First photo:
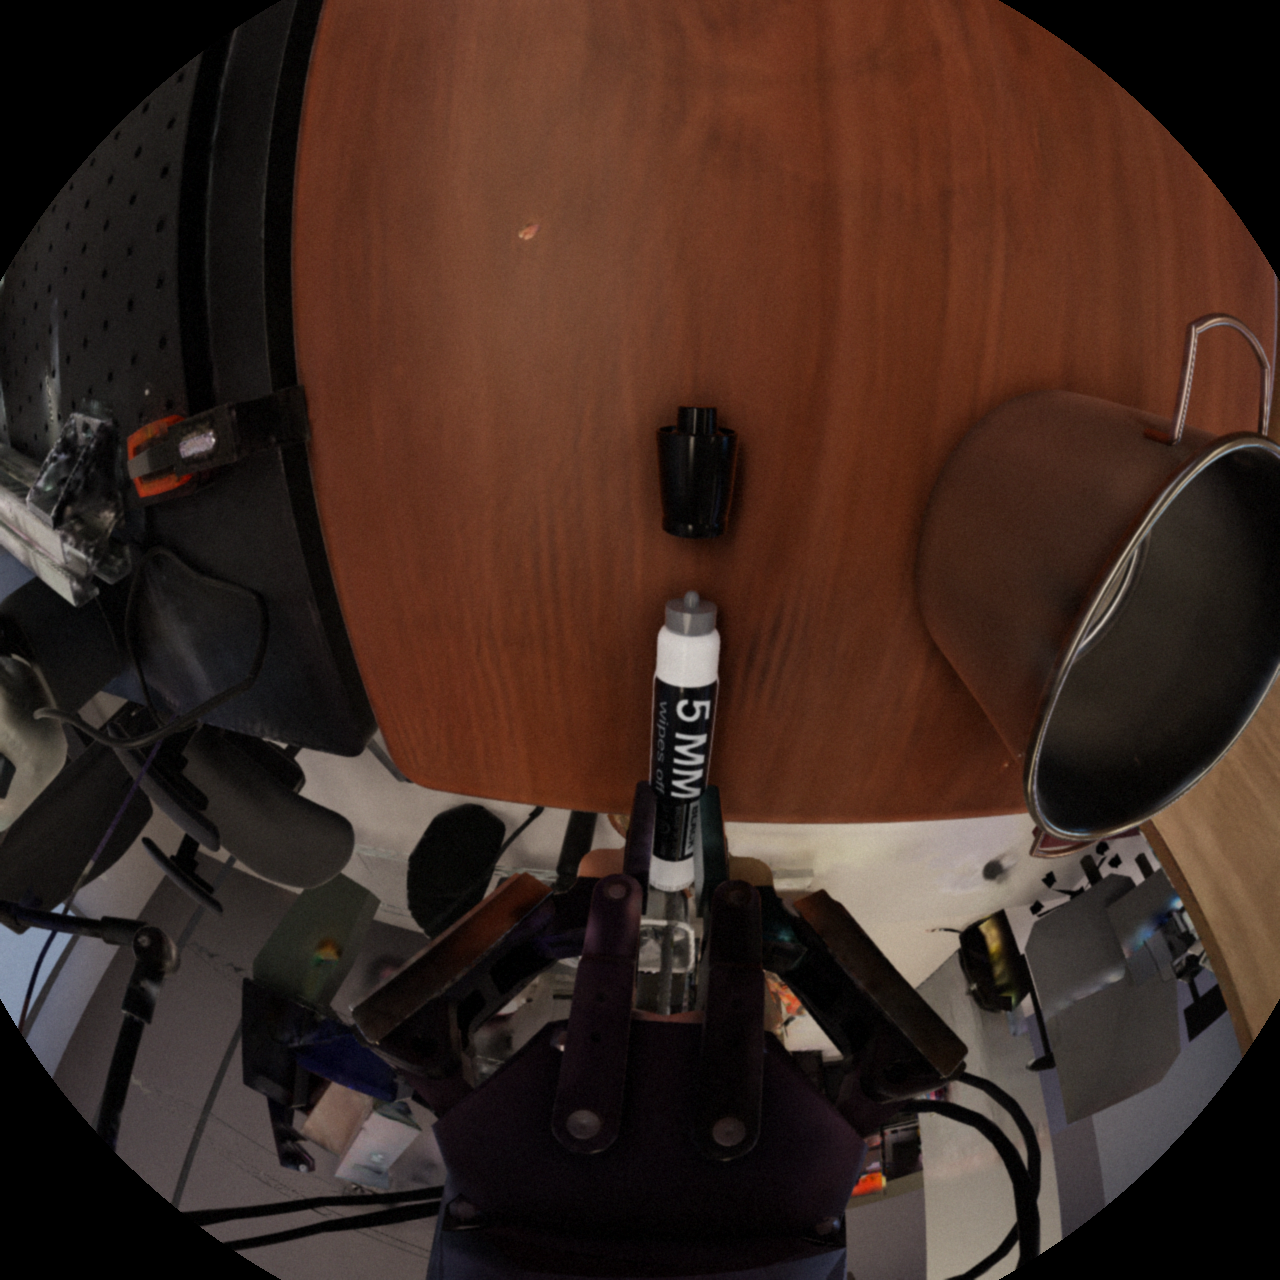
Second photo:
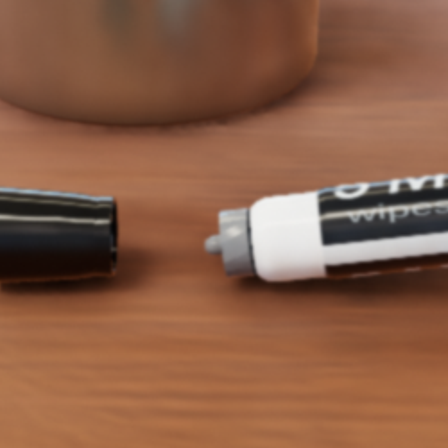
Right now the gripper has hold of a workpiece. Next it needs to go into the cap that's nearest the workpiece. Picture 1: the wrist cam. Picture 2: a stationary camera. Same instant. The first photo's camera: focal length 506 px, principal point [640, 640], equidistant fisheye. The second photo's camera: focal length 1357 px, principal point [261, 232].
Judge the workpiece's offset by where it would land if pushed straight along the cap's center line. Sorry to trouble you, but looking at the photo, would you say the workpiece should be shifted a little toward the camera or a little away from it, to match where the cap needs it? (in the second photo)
toward

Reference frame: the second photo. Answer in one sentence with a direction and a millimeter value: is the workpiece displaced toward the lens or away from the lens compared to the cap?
It is displaced 1 mm away from the lens.

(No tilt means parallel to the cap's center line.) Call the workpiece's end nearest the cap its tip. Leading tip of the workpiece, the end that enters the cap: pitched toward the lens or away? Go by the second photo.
Away

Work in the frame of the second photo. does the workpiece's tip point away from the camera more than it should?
yes

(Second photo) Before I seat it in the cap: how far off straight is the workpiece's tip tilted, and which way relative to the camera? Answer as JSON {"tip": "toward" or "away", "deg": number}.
{"tip": "away", "deg": 5.8}

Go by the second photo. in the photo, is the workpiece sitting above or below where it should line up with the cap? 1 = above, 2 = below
2

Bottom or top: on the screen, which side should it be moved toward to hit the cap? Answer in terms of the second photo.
top

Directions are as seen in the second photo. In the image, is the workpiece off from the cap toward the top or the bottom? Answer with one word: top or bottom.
bottom

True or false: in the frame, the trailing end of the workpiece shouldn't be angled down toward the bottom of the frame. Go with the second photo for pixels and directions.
False

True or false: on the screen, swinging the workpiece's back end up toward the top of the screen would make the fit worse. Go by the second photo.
True

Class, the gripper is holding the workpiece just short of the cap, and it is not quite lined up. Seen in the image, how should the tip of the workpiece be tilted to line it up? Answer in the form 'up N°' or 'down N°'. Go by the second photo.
up 7.2°
